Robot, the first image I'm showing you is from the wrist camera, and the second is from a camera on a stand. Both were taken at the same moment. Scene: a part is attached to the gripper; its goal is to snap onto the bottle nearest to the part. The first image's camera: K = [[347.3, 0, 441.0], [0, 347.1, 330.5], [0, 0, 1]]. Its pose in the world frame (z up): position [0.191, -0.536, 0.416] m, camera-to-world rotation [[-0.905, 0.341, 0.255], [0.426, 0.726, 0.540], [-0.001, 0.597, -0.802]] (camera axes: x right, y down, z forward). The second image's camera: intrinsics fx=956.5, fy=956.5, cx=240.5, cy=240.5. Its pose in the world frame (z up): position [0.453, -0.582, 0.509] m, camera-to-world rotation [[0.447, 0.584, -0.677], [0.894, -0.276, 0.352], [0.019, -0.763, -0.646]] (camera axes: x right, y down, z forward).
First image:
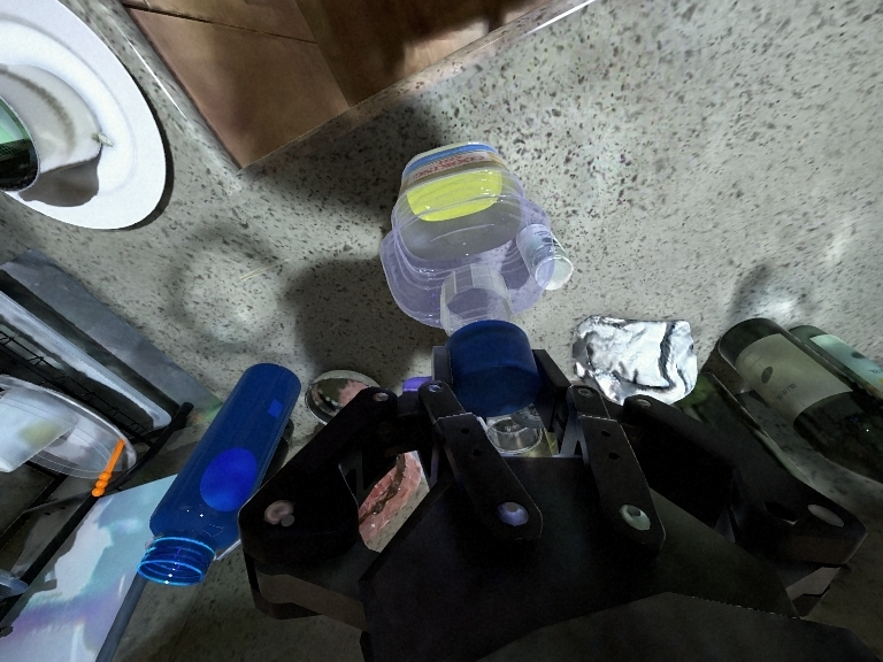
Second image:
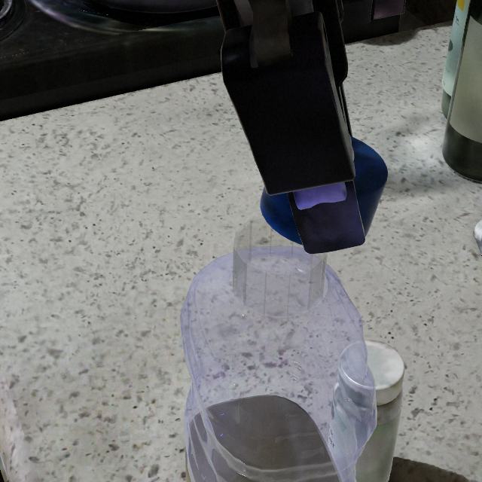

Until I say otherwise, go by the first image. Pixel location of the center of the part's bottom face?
[485, 348]

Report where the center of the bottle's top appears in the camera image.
[476, 317]

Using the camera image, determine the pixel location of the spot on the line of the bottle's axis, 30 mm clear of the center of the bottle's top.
[482, 357]

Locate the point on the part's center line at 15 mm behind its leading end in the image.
[490, 373]

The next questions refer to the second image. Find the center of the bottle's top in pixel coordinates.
[281, 242]

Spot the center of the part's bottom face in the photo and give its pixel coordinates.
[313, 217]

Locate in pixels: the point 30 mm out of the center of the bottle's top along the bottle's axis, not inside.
[284, 178]

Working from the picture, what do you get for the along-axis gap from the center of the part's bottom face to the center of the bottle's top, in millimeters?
9.0

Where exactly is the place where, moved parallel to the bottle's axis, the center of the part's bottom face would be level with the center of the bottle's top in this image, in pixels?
[312, 235]

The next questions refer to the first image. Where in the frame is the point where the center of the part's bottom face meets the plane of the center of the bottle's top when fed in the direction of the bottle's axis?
[483, 337]

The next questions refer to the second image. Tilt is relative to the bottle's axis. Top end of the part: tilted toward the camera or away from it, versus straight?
Away

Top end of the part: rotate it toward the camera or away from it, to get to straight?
Toward

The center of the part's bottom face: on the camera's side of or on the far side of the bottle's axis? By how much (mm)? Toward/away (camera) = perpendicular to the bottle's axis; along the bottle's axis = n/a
5.7 mm to the far side

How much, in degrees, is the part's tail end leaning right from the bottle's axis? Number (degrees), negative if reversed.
10.5

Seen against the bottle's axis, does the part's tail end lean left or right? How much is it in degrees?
10.5° right

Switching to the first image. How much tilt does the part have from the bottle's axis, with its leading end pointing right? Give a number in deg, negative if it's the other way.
-0.7
